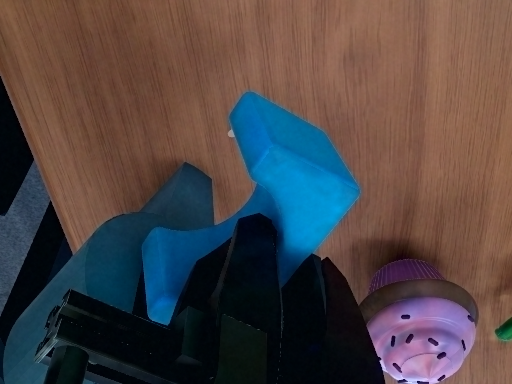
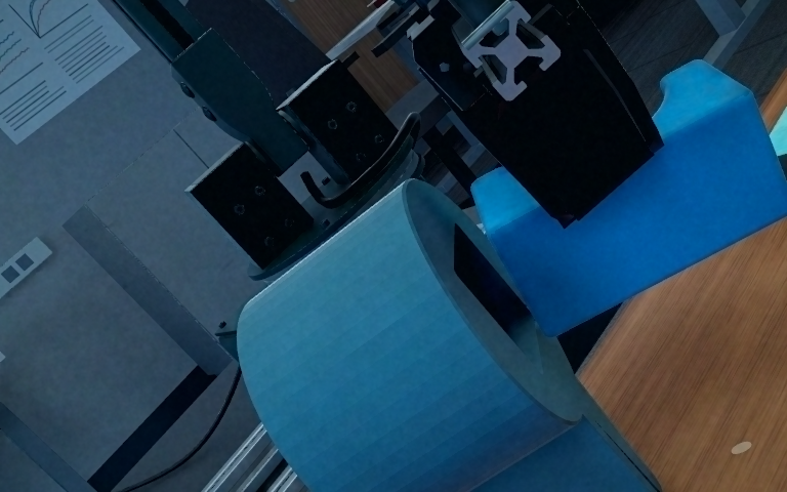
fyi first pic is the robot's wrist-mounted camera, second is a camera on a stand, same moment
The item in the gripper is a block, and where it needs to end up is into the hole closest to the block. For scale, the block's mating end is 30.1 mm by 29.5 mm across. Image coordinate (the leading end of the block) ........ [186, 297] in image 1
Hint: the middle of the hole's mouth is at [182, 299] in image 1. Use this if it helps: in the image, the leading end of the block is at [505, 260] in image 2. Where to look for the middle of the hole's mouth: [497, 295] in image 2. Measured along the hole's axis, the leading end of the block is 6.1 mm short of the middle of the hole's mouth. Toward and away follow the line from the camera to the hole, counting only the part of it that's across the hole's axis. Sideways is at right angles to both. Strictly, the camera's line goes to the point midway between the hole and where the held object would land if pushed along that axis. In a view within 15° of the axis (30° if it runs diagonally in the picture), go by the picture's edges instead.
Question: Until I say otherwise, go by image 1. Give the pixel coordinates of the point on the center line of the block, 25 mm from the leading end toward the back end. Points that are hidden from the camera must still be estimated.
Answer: [234, 235]

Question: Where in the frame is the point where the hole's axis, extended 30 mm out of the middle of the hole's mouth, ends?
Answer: [245, 243]

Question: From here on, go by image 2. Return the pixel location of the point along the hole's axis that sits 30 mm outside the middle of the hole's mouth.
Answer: [609, 217]

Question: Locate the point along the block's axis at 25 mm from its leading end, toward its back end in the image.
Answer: [607, 207]

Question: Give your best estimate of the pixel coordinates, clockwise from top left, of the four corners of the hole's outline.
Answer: [454, 221], [533, 314], [544, 377], [453, 271]

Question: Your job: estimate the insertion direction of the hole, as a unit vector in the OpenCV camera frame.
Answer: [-0.77, 0.57, 0.28]

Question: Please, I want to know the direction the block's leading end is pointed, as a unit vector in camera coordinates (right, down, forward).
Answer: [-0.87, 0.46, 0.17]

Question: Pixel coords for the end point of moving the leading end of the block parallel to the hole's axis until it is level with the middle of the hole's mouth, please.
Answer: [483, 275]

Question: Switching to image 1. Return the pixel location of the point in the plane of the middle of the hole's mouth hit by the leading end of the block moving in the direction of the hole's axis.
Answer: [174, 308]

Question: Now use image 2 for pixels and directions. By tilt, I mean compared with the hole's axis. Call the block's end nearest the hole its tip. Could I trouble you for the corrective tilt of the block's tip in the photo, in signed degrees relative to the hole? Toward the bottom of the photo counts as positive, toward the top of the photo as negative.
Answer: +8°

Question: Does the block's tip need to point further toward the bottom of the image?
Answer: Yes

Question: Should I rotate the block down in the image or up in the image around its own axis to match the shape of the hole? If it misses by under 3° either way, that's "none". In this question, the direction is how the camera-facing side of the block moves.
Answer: up

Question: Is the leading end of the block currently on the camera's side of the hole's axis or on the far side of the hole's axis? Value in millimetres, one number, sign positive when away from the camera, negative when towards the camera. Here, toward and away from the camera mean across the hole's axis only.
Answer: 0.7

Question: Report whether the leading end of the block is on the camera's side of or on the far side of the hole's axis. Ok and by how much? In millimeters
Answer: 0.7 mm to the far side

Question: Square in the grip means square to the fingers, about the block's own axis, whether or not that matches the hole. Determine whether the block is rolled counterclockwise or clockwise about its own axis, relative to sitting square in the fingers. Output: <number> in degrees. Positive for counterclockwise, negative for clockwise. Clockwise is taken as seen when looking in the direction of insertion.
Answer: 7

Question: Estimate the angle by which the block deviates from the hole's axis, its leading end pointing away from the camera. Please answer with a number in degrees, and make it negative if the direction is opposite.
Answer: -7

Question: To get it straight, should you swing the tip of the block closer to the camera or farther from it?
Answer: farther

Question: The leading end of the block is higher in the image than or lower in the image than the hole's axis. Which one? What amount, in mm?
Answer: 5.3 mm higher

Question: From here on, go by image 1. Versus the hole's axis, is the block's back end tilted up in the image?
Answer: yes
